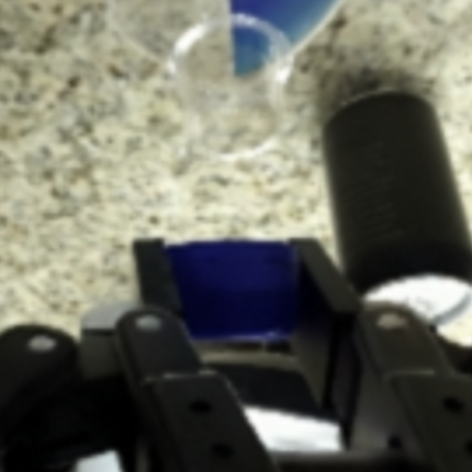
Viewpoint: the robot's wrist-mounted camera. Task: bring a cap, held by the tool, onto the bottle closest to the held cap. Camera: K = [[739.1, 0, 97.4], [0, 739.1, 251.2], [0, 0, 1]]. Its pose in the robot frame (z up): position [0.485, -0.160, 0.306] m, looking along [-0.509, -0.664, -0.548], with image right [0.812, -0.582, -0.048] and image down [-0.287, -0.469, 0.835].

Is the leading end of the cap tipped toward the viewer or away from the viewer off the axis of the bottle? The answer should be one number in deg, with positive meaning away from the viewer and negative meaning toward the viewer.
-26.3
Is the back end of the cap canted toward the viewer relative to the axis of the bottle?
No
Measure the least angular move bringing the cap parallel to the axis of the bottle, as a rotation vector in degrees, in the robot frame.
[-23, 13, 0]
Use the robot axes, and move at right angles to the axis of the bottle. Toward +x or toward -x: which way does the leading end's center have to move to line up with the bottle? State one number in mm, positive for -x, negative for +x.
-2
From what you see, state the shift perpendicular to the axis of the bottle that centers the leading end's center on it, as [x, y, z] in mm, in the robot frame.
[2.3, -2.9, 0.0]
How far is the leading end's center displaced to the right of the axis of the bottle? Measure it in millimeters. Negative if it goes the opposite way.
-3
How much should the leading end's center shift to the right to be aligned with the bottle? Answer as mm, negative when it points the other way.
+3
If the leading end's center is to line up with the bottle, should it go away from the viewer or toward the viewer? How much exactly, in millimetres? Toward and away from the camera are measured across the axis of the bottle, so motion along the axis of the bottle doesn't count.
2 mm away
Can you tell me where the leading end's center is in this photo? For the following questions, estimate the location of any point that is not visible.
(227, 248)
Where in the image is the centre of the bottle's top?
(233, 125)
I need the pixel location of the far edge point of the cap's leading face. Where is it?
(229, 256)
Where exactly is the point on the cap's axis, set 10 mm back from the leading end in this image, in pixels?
(228, 293)
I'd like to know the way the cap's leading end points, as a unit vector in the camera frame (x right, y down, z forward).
[0.00, -0.99, 0.12]
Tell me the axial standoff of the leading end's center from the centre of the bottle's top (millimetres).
38
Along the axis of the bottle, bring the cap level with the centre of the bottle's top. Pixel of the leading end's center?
(219, 122)
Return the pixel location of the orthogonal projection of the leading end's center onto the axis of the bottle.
(242, 251)
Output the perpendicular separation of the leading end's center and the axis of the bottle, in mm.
4
